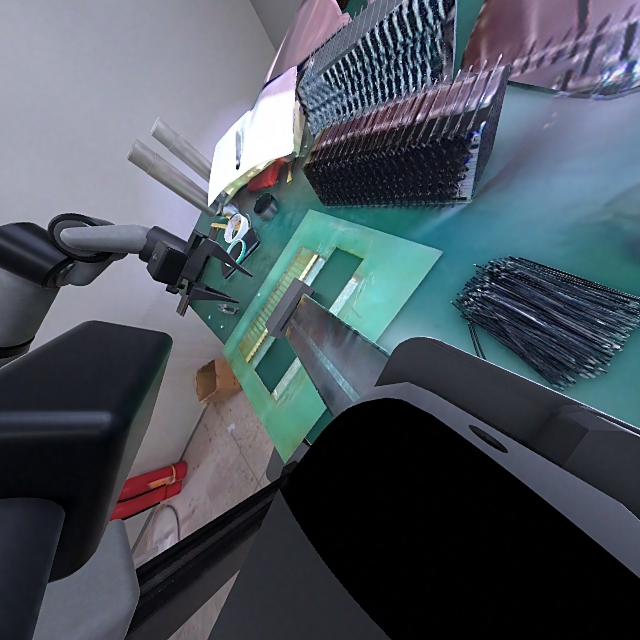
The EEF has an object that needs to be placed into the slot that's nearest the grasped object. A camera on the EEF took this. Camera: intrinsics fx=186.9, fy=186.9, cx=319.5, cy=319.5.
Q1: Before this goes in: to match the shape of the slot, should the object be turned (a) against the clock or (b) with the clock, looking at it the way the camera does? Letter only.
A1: b
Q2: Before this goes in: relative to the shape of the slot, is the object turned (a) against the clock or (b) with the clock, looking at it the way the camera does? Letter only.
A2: a
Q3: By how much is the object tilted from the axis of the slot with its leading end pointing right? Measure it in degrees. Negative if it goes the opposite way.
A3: 1
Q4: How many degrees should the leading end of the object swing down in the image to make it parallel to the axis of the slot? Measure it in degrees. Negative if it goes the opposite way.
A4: -1
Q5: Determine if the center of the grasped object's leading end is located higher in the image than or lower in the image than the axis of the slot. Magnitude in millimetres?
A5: higher, 1.7 mm
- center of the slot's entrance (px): (292, 312)
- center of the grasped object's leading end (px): (294, 314)
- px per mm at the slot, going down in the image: 0.6
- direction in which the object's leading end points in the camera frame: [-0.40, -0.35, 0.85]
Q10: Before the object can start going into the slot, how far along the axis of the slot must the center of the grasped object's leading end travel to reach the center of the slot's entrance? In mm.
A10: Hard to tell at this size: probably 10 to 41 mm. A closer look would settle it.
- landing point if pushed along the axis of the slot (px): (291, 311)
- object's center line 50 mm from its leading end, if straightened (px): (306, 328)
